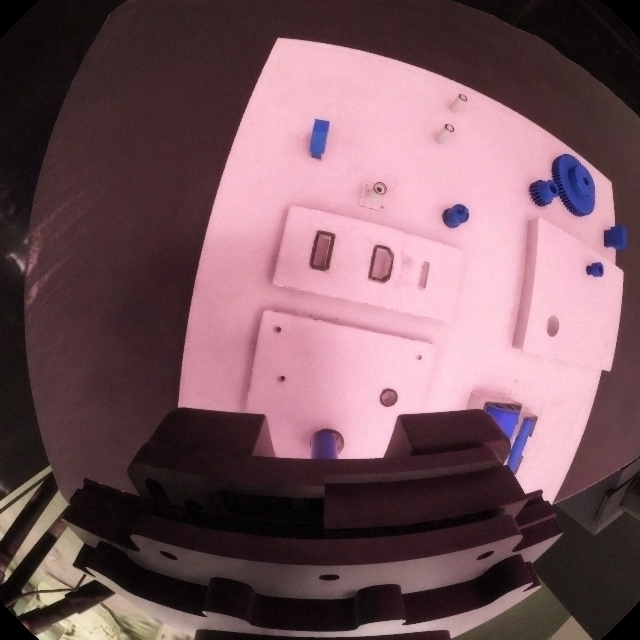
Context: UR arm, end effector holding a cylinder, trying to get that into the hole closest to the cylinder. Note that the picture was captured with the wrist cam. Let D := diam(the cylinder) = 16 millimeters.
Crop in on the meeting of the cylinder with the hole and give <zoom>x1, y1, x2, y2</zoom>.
<zoom>280, 390, 380, 490</zoom>
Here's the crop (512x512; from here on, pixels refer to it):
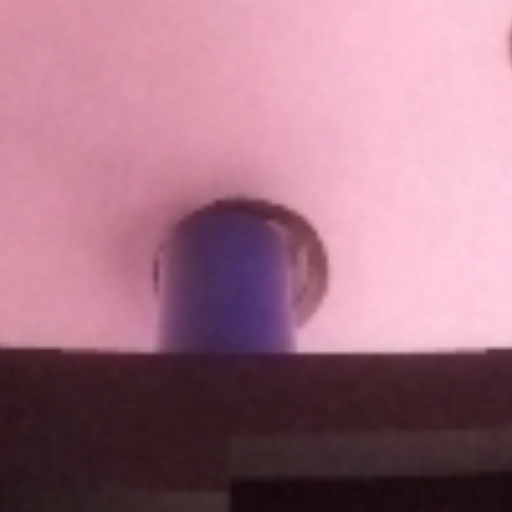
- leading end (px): (224, 262)
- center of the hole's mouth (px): (242, 275)
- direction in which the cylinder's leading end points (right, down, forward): [0.01, -0.09, 1.00]
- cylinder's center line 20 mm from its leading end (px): (225, 345)
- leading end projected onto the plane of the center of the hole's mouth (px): (222, 254)
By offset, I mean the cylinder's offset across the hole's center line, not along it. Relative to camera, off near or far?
Near
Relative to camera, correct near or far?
Far
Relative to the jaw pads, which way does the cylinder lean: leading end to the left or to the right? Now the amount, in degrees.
0°
